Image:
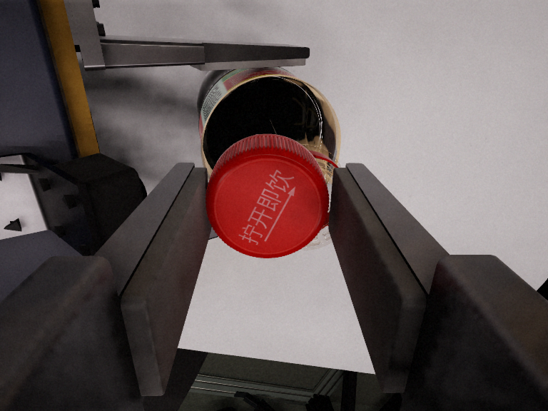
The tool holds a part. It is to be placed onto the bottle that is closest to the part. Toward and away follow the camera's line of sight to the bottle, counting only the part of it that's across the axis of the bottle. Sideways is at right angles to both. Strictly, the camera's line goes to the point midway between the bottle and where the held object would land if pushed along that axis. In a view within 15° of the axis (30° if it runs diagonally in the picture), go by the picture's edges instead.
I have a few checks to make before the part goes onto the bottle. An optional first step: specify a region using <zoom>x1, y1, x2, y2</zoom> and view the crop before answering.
<zoom>80, 20, 380, 320</zoom>
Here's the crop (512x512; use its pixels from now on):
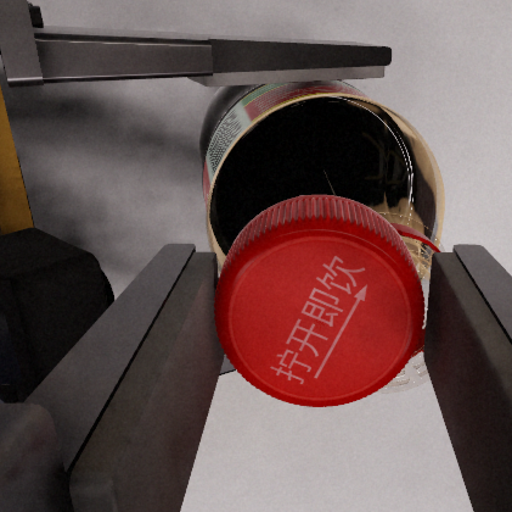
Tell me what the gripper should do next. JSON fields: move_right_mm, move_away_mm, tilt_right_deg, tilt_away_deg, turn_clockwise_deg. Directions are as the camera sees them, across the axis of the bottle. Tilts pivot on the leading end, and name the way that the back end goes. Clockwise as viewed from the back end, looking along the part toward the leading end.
{"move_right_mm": 7.9, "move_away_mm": 17.2, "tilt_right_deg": 8, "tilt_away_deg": 8, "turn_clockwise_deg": 0}
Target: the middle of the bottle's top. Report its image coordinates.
(399, 335)
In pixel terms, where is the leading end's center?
(319, 288)
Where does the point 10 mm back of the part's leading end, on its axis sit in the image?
(319, 315)
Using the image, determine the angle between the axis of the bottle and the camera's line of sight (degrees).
36°
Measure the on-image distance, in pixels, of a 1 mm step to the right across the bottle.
5.8
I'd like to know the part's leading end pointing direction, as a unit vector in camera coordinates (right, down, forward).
[-0.03, -0.43, 0.90]
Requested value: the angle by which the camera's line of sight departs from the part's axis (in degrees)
23°
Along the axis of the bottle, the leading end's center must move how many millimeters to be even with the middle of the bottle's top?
2.8 mm
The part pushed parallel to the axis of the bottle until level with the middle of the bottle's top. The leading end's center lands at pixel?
(315, 280)
